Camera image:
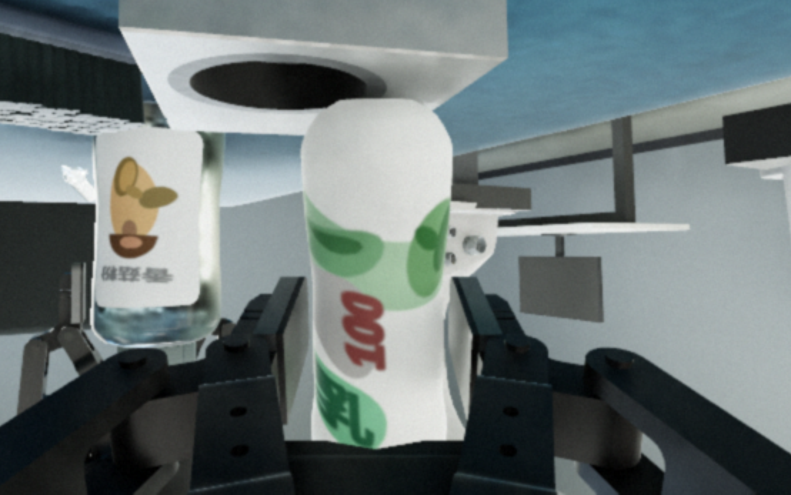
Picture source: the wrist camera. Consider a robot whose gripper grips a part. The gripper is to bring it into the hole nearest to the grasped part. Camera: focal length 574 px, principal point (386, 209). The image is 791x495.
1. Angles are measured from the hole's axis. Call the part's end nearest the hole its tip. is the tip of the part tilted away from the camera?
no

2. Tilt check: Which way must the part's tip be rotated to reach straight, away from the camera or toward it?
The tip must be rotated 17.1° away from the camera.

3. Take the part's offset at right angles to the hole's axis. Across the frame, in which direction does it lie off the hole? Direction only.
right
